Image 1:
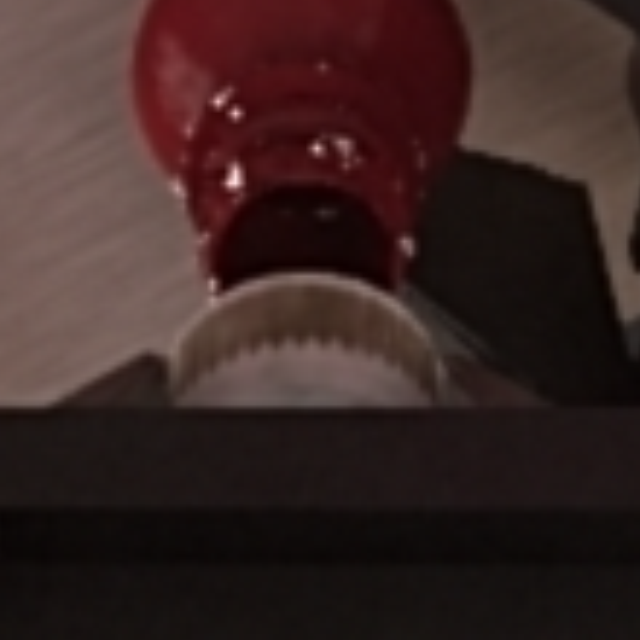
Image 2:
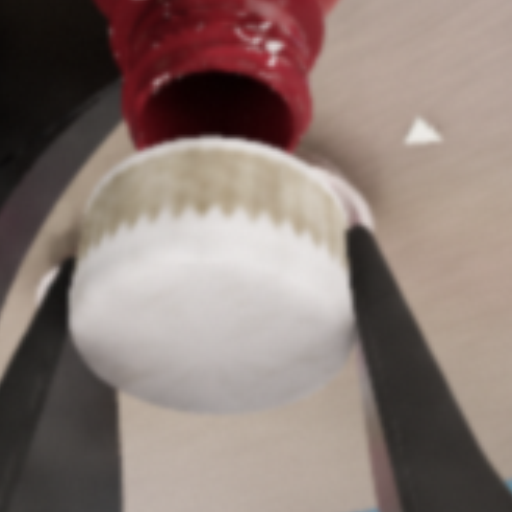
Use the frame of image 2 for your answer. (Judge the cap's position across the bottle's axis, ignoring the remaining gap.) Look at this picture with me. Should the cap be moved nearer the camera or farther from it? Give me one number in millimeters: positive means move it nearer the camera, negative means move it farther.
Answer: -3 mm
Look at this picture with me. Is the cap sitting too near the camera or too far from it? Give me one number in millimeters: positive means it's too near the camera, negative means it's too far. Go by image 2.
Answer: +3 mm
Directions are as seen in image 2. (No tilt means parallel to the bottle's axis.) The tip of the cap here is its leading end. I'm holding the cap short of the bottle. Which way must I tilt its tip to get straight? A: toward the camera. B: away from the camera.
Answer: A
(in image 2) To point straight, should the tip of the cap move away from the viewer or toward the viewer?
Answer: toward
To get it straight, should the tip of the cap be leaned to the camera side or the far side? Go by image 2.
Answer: Lean it 5° to the camera side.
